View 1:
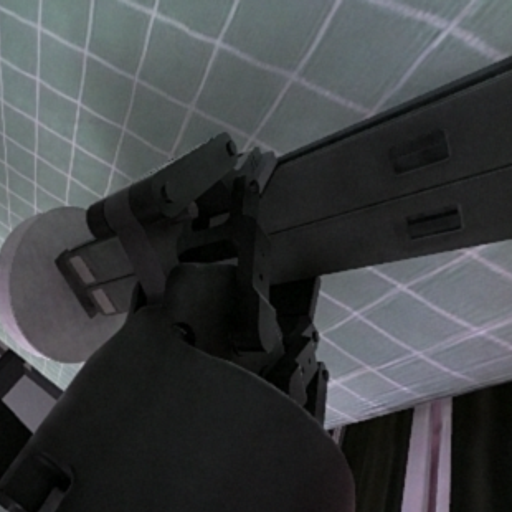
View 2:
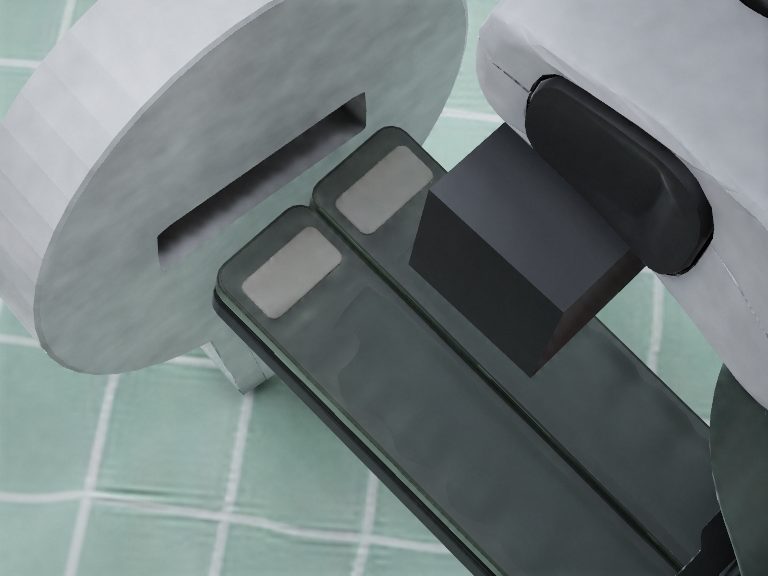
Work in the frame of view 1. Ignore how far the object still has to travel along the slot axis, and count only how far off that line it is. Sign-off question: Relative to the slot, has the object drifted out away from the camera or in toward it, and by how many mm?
In toward the camera, 1 mm
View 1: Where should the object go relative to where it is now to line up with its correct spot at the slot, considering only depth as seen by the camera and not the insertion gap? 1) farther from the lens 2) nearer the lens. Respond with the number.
1
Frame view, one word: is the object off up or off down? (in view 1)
up
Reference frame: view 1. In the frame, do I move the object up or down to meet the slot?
down
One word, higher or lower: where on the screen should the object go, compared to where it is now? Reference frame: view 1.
lower
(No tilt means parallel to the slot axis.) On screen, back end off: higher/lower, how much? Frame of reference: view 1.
Higher, 10.9°
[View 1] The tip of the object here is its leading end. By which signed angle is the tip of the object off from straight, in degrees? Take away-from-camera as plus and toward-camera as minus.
-5.4°
